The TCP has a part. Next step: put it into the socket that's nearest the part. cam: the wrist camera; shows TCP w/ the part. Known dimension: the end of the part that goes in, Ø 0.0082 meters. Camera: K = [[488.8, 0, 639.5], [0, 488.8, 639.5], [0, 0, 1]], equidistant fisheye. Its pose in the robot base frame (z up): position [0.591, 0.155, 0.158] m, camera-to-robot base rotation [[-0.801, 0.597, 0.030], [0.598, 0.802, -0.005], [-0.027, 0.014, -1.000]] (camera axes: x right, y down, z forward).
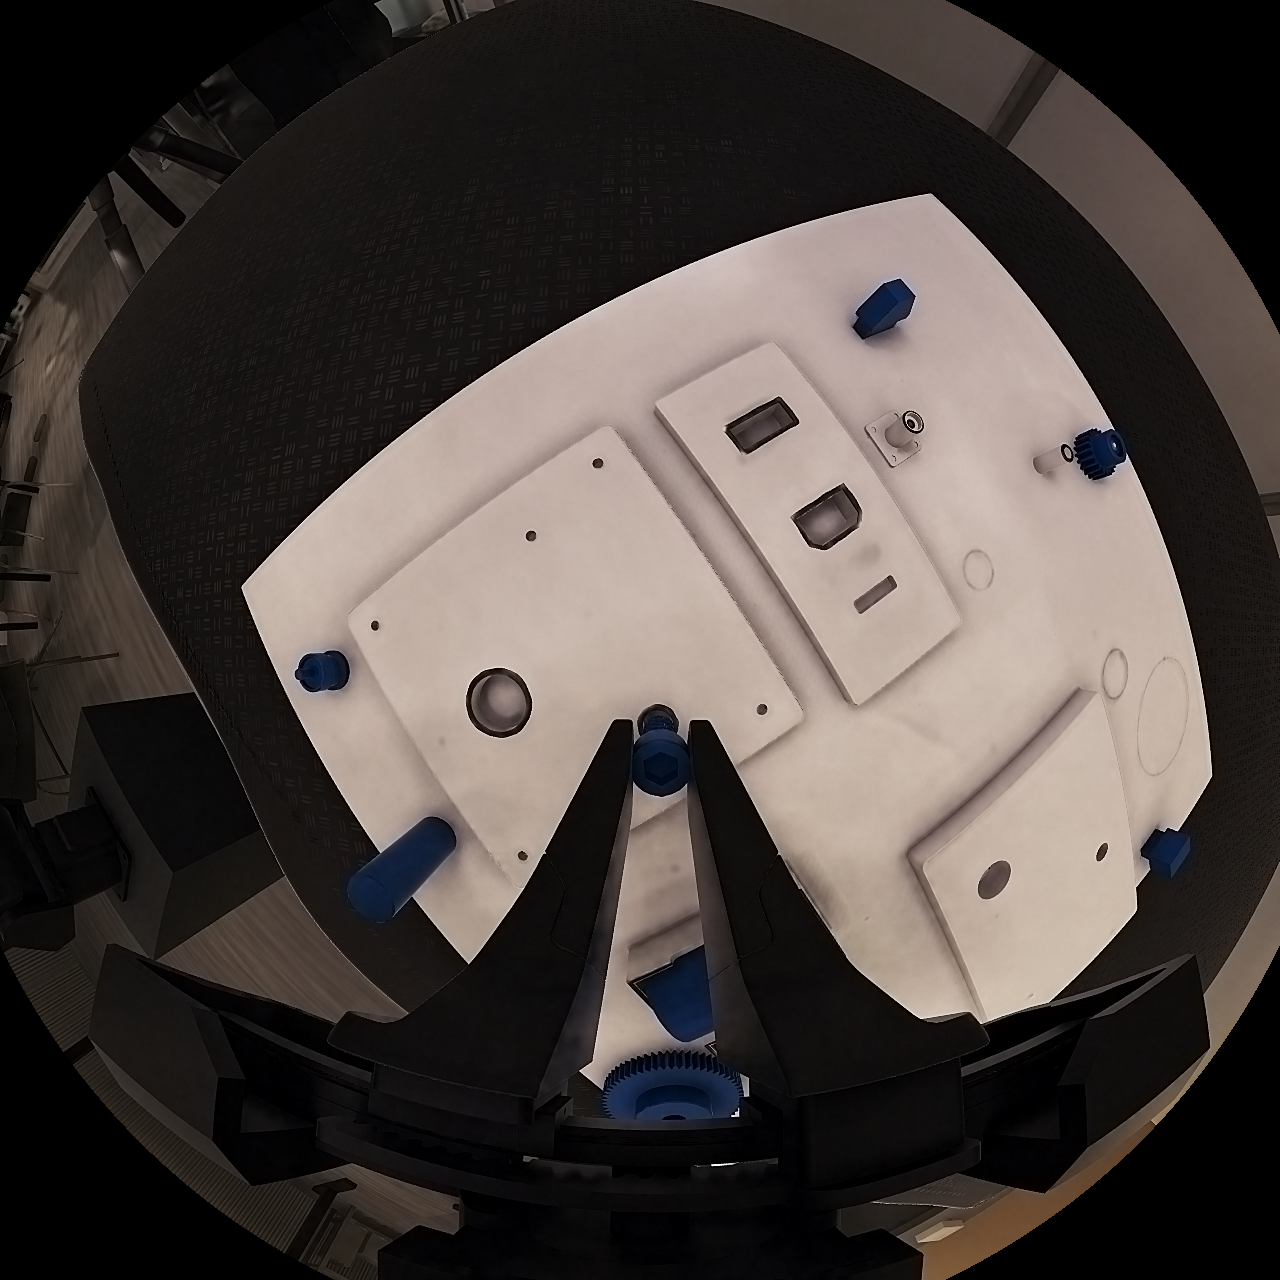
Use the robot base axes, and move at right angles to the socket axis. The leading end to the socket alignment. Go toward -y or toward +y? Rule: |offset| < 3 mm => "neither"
neither
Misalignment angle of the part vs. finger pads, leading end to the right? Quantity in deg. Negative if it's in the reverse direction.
0
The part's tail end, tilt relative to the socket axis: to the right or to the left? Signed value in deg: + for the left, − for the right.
0
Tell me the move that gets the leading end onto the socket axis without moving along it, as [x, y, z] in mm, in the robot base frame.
[1.5, 1.7, 0.0]
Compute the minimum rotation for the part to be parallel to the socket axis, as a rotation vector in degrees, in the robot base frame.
[4, -3, 0]
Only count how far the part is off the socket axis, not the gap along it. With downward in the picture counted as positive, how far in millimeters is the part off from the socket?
-2.2 mm
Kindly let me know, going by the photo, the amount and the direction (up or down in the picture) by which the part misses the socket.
Up, 2.2 mm
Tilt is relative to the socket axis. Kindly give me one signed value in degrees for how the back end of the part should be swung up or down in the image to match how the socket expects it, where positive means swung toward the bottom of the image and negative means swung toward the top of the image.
-5°
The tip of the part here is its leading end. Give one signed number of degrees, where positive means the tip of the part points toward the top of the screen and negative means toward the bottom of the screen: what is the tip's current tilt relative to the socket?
5
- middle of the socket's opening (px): (657, 725)
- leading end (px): (659, 730)
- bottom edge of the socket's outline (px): (657, 740)
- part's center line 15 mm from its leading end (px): (660, 748)
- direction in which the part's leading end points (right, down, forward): [0.03, -0.11, 0.99]
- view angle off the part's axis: 17°
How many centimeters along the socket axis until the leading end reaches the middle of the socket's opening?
Can't tell exactly when looking along the axis: probably 1.10 to 2.60 cm. A look from the side would settle it.
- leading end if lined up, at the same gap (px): (658, 738)
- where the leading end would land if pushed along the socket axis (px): (658, 717)
